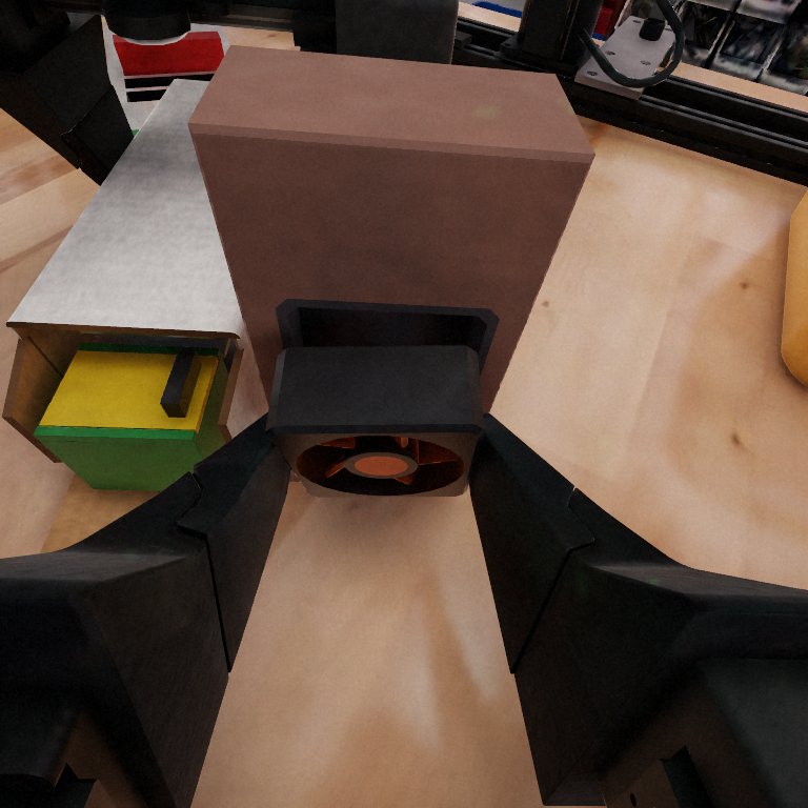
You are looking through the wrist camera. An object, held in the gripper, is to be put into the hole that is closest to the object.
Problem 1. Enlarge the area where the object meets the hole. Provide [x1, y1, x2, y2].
[190, 160, 550, 520]
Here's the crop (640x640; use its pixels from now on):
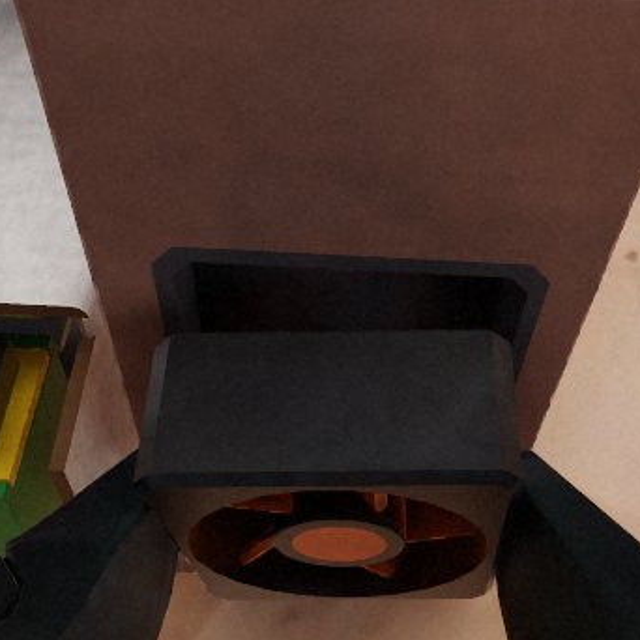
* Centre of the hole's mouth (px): (345, 383)
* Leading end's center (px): (343, 415)
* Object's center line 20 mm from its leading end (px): (339, 552)
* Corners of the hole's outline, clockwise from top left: (169, 260), (533, 278), (471, 471), (204, 463)
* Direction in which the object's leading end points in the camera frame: [0.00, -0.88, 0.48]
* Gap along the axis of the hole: 5.1 mm
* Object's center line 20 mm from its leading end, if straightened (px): (341, 544)
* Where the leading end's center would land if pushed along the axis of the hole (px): (343, 386)

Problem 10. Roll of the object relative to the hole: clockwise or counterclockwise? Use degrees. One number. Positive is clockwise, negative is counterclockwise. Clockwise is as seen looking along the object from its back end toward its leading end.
-6

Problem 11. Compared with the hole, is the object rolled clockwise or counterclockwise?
Counterclockwise

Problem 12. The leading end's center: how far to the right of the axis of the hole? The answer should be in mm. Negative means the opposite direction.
-0.3

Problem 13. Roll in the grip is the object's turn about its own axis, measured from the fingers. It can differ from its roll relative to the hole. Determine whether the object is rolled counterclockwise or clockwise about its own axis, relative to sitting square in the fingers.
Counterclockwise

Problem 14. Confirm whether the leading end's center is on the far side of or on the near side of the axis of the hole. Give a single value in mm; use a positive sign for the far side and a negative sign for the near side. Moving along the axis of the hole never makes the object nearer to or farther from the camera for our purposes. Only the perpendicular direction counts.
0.6

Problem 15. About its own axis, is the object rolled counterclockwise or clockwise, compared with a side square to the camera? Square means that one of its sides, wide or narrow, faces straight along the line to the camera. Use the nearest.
Counterclockwise

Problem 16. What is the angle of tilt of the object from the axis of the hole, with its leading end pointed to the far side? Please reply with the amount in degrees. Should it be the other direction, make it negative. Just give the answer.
-7

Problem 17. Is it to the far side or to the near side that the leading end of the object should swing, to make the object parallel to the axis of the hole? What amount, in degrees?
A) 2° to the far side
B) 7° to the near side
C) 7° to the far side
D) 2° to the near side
C
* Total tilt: 7°
